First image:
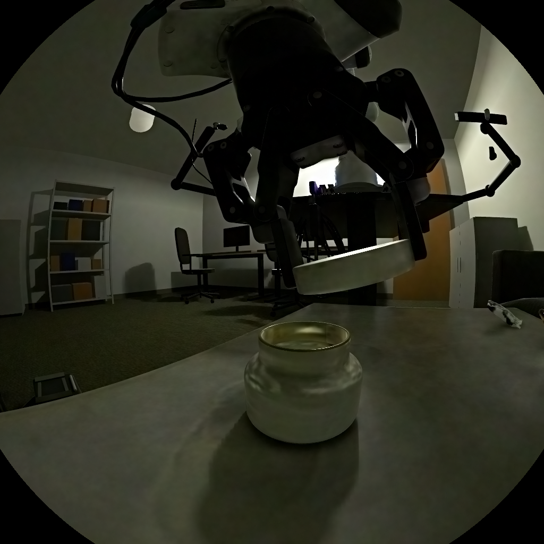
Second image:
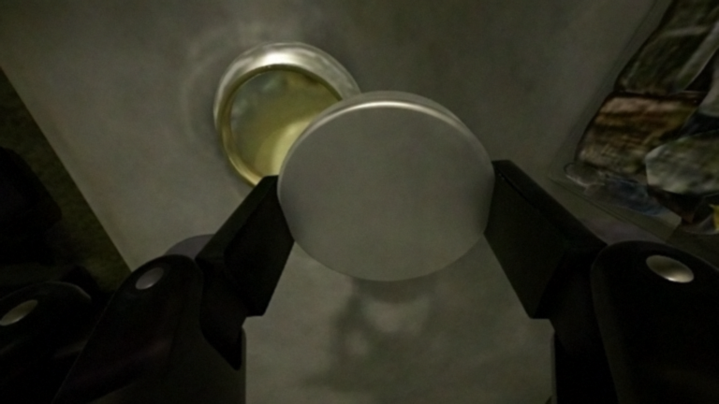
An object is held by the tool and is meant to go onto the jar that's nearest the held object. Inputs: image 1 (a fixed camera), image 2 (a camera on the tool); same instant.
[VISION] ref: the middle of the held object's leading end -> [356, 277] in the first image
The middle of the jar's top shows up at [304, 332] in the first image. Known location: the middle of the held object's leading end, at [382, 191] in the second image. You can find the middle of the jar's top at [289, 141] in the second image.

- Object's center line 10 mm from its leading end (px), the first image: [352, 258]
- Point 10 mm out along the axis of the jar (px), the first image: [304, 317]
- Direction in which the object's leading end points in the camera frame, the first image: [0.25, 0.97, 0.02]
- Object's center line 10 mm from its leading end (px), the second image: [382, 208]
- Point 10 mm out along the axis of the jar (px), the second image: [286, 147]
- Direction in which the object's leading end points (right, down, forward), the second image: [0.08, -0.56, 0.82]
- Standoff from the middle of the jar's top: 36.9 mm
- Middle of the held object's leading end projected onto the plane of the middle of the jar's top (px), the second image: [365, 157]
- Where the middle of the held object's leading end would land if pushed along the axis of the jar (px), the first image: [353, 344]
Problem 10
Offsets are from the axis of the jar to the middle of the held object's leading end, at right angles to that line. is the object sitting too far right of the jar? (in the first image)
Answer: yes
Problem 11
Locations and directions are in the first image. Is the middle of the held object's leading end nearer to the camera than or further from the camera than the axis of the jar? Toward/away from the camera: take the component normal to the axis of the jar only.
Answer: Nearer
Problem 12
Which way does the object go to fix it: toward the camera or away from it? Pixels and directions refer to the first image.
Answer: Away from the camera, 18.9 mm.
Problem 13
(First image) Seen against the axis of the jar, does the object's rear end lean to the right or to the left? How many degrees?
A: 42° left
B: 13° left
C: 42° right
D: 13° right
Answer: B
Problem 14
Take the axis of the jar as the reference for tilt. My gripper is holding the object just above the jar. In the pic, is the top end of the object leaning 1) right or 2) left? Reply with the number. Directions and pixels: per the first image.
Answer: 2
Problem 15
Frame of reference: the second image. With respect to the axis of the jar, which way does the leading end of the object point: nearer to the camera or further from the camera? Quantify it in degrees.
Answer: 6° nearer
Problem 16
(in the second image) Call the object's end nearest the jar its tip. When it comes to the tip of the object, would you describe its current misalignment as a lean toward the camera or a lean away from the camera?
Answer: Toward
